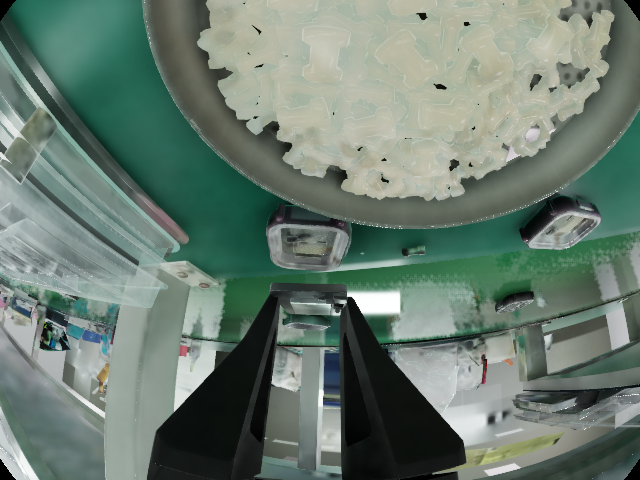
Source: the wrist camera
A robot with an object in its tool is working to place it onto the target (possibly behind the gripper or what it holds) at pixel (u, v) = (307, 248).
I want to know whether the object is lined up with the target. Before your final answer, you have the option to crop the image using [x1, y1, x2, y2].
[240, 190, 380, 330]
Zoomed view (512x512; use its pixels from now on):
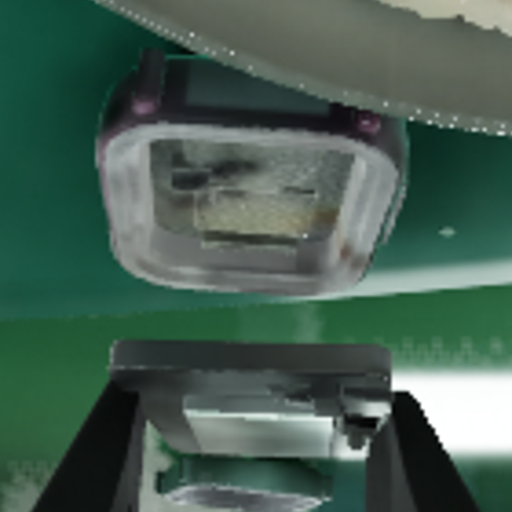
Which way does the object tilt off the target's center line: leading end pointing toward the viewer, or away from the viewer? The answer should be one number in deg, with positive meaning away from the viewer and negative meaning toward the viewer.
-1
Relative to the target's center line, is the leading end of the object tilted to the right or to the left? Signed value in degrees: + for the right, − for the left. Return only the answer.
1
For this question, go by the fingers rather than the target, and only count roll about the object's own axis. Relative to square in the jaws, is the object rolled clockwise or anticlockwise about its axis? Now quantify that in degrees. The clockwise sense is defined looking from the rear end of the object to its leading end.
Anticlockwise, 10 degrees
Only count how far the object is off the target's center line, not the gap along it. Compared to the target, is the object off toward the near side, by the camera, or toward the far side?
Toward the far side, 2 mm.
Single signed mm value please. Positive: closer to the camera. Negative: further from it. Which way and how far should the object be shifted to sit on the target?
2
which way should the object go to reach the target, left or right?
left
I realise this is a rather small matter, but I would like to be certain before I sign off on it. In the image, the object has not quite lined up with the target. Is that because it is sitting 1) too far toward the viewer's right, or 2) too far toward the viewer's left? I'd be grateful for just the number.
1
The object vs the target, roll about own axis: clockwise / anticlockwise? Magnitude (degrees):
Anticlockwise, 10 degrees
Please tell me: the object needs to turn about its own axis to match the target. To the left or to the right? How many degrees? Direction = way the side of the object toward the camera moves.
Right, 10 degrees
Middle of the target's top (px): [246, 215]
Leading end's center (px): [266, 394]
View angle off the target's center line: 63 degrees
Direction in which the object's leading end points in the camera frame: [0.05, -0.88, 0.48]
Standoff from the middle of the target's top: 22 mm
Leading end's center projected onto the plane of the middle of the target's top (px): [274, 224]
